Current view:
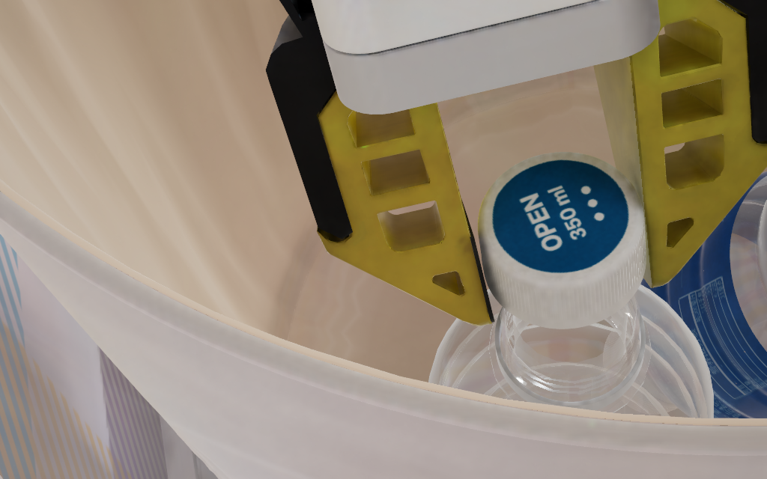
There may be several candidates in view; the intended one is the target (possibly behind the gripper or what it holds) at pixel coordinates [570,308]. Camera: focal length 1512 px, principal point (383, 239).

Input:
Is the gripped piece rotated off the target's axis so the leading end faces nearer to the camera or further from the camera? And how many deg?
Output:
Nearer, 6°
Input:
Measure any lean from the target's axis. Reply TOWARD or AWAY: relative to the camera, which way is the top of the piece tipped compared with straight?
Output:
AWAY
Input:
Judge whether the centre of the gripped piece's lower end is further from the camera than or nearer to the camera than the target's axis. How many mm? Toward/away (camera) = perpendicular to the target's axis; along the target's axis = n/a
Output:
Further, 4.2 mm
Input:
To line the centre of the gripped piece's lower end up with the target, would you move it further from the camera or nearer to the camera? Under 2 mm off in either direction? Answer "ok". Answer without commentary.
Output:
Nearer
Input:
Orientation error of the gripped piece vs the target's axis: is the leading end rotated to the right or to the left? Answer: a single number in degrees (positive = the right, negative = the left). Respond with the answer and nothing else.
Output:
3
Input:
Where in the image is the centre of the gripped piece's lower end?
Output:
(564, 259)
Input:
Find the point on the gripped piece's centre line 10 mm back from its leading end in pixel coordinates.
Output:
(561, 229)
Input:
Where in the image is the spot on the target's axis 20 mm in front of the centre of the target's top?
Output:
(570, 263)
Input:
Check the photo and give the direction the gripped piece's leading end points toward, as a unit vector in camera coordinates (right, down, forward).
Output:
[0.15, 0.54, 0.82]
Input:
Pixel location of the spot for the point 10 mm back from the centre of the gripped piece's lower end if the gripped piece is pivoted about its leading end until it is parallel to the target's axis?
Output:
(564, 234)
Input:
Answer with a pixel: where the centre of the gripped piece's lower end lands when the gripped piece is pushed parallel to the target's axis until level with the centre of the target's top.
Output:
(563, 288)
